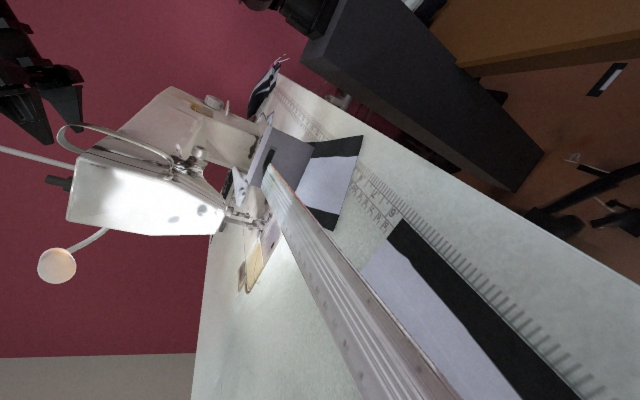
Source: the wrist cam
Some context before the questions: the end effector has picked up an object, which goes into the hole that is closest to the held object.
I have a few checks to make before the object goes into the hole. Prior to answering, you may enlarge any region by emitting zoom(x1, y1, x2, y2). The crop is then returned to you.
zoom(220, 130, 320, 230)
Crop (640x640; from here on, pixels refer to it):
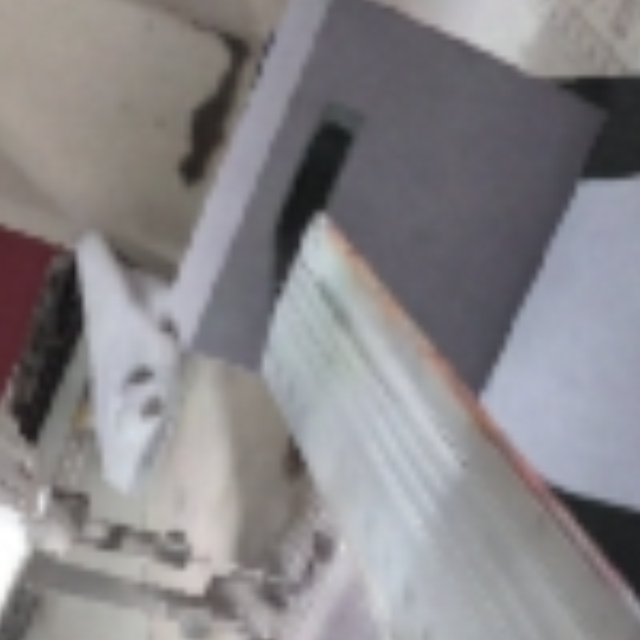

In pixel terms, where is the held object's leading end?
(289, 290)

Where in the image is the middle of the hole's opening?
(302, 210)

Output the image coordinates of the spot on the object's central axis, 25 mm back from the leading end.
(316, 335)

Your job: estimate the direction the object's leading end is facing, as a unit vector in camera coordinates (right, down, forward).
[-0.37, -0.37, 0.85]

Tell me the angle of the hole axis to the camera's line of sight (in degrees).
17

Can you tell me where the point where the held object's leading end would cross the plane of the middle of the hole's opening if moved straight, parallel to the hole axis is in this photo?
(266, 253)

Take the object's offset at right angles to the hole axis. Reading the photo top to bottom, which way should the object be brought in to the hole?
Toward the top

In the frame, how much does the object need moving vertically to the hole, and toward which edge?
7.5 mm, toward the top edge
